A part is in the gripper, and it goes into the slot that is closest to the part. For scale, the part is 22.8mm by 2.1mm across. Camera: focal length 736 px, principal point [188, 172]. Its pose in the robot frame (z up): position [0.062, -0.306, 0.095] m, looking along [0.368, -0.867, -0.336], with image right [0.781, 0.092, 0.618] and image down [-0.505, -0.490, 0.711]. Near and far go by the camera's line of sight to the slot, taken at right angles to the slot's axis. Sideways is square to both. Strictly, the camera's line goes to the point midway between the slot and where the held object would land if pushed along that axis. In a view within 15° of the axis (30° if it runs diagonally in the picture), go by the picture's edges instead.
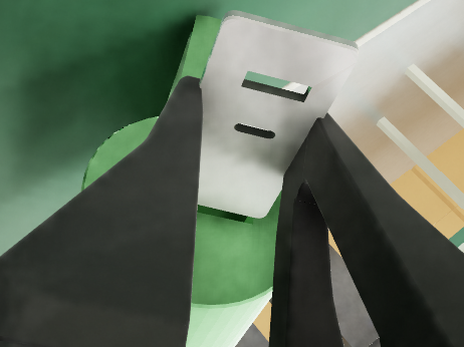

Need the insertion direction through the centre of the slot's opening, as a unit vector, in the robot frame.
[-0.20, -0.98, 0.00]
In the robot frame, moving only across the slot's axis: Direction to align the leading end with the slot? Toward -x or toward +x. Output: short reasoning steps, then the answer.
Move to the right ≈ -3.3 mm, along [0.47, -0.10, 0.88]
Move away from the viewer ≈ 0.7 mm, along [0.86, -0.18, -0.48]
x: -3.3 × 0.47 + 0.7 × 0.86 = -0.9 mm
So: -x
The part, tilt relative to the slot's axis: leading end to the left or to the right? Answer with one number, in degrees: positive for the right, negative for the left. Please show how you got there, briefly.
Leading end at [212, 204]
50 mm back along its center line: [293, 33]
If it were straight, that would be at [298, 32]
The difference has a component of 3.8 px to the left
At about 6.28 px/mm, that's 3.8 / 6.28 = 0.6 mm
Its rear end leans asin(0.6 / 50) = 1° that way, so its leading end points to the right
So: 1
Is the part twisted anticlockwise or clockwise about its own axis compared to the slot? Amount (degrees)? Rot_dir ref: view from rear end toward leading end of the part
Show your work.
Across its leading end, its midline runs from [161, 191] to [263, 215]
Matched to the slot, that would run from [160, 193] to [263, 214]
So it's rolled about 1° clockwise
So: 1 deg clockwise
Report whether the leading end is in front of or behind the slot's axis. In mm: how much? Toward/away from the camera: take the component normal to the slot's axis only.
0.7 mm in front
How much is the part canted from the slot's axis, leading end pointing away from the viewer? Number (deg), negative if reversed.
1
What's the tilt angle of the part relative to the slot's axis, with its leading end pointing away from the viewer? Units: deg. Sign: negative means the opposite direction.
1
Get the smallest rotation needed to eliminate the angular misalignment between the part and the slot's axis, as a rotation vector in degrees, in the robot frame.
[0, 0, -1]
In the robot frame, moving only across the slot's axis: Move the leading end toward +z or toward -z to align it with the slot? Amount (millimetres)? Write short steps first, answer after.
Move to the right ≈ -3.3 mm, along [0.47, -0.10, 0.88]
Move away from the viewer ≈ 0.7 mm, along [0.86, -0.18, -0.48]
z: -3.3 × 0.88 + 0.7 × -0.48 = -3.2 mm
So: 3.2 mm -z
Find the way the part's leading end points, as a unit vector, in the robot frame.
[-0.18, -0.98, 0.00]
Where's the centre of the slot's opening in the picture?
[196, 202]
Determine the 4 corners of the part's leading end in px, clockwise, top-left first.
[161, 188], [263, 211], [263, 219], [160, 195]
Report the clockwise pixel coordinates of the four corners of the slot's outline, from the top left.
[139, 179], [254, 205], [253, 224], [136, 198]
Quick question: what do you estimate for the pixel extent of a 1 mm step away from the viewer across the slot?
3.7
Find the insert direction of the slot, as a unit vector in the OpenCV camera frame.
[-0.25, 0.58, 0.78]
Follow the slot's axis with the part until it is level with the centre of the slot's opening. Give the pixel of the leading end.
[209, 210]
